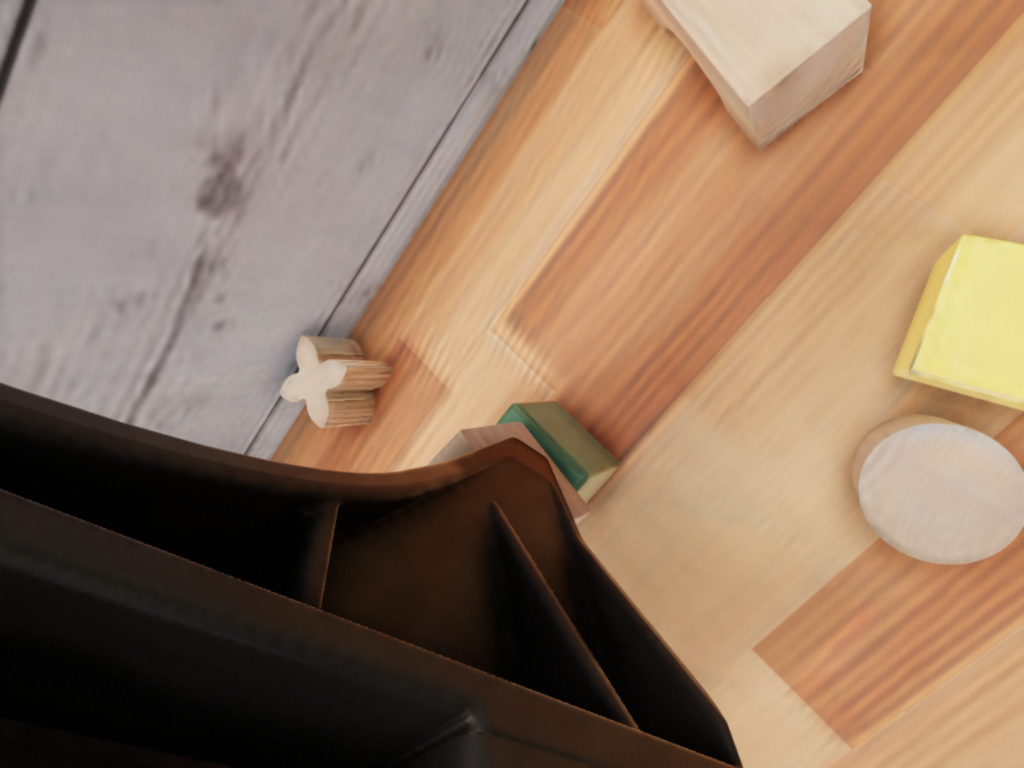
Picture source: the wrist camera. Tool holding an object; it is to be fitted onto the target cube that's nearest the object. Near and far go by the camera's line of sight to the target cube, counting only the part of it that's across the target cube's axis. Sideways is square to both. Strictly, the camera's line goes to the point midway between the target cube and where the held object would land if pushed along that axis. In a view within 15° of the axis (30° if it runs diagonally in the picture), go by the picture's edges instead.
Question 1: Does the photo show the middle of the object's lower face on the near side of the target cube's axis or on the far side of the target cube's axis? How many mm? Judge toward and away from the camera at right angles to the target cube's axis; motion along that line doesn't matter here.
0 mm
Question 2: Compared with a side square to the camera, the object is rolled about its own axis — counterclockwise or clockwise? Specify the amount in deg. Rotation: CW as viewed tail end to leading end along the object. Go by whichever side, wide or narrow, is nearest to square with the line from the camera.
counterclockwise, 19 deg
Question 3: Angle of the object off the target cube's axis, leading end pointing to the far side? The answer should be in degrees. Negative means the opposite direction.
-1
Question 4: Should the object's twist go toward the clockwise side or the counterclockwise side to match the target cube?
counterclockwise
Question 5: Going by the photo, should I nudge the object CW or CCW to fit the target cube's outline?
Nudge it 6° CCW.
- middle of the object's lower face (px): [517, 499]
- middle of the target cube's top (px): [518, 475]
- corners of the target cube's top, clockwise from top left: [512, 400], [589, 477], [524, 551], [454, 473]
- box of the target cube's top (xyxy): [454, 400, 589, 551]
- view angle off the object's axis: 30 deg
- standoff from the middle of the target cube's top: 6 mm
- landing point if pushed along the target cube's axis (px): [527, 495]
